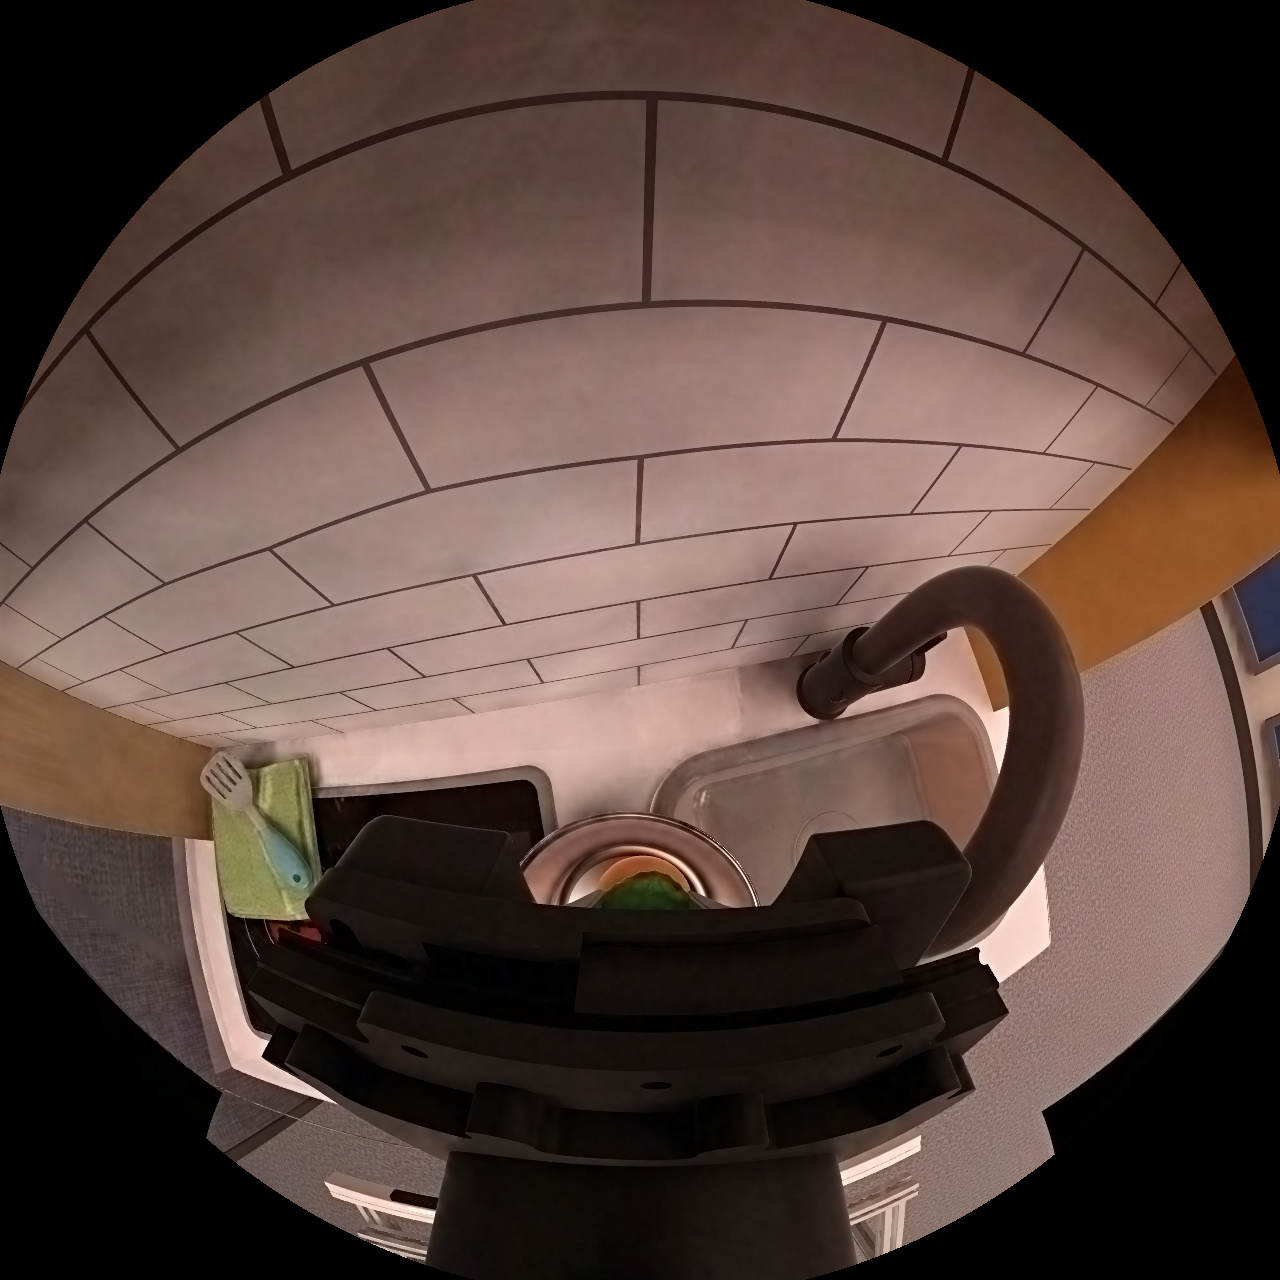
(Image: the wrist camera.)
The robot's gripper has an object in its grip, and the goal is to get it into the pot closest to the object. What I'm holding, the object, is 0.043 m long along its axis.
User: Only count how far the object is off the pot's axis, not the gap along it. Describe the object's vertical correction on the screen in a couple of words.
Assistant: Move it down
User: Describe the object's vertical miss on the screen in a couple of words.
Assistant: Too far up
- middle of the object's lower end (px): [642, 898]
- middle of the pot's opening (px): [629, 937]
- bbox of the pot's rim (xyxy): [503, 817, 756, 1043]
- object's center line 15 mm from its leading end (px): [642, 904]
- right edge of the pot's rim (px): [756, 931]
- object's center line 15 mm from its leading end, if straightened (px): [643, 905]
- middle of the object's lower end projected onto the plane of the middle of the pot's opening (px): [642, 891]
